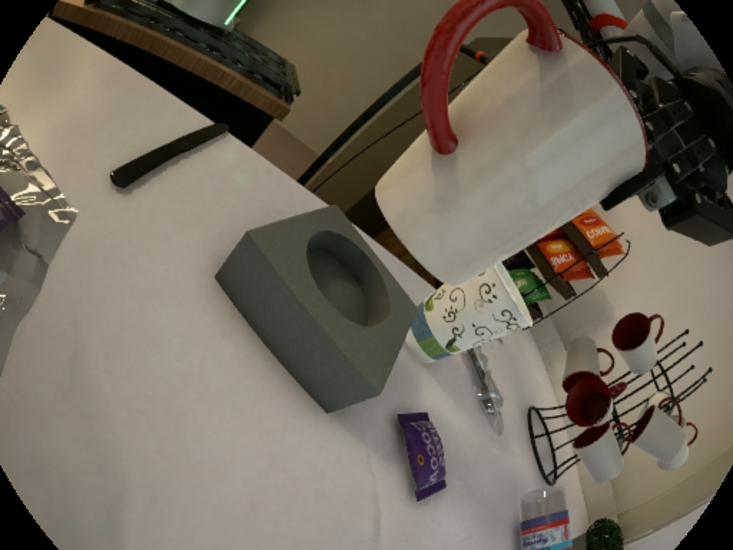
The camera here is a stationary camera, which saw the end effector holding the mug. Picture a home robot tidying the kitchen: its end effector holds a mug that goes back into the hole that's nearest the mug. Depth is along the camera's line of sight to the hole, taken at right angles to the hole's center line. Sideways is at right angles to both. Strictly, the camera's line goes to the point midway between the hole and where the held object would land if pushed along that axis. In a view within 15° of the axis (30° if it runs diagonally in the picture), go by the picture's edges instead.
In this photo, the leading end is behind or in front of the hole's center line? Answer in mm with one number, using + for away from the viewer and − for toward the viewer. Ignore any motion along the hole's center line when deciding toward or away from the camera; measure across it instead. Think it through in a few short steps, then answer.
Leading end at [420, 232], hole at [352, 275]
Gap along the axis ≈ 54.3 mm
Pushed straight in, it lands at [347, 286]
Its miss has a component of 10.0 px toward the viewer
Scale that way ≈ 0.86 px/mm
Offset = 10.0 / 0.86 = 11.6 mm
So: -11.6
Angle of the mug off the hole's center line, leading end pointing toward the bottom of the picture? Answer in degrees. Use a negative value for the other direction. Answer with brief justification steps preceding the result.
Leading end at [420, 232]
50 mm back along its center line: [497, 170]
If it were straight, that would be at [499, 173]
The difference has a component of 3.8 px toward the top of the picture
At about 2.13 px/mm, that's 3.8 / 2.13 = 1.8 mm
Its back end leans asin(1.8 / 50) = 2° that way, so its leading end points toward the bottom of the picture
So: 2
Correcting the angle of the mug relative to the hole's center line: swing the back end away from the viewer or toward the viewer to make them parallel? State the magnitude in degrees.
1 degree away
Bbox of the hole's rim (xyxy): [306, 230, 389, 327]
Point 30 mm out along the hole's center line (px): [387, 248]
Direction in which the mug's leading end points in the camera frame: [-0.68, 0.55, 0.48]
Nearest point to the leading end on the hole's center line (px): [420, 223]
